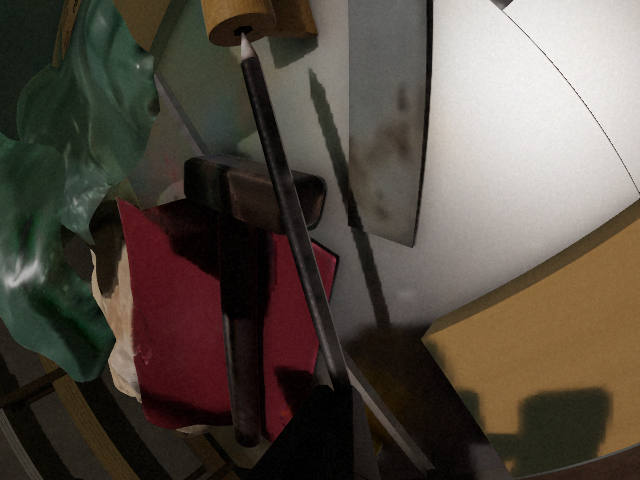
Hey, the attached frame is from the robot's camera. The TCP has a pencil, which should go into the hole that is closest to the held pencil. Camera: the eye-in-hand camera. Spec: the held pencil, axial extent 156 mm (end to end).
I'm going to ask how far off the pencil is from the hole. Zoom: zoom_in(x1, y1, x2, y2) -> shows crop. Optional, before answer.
zoom_in(190, 0, 300, 110)
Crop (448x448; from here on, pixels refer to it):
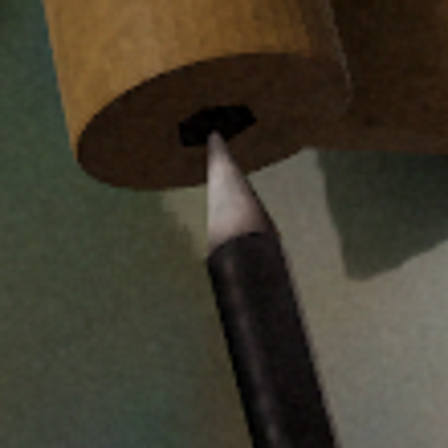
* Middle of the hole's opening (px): (213, 125)
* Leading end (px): (214, 134)
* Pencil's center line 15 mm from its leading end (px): (251, 276)
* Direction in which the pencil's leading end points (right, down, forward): [-0.27, -0.96, -0.12]
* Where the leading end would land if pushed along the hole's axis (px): (202, 81)

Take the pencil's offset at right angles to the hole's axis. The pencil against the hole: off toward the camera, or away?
toward the camera
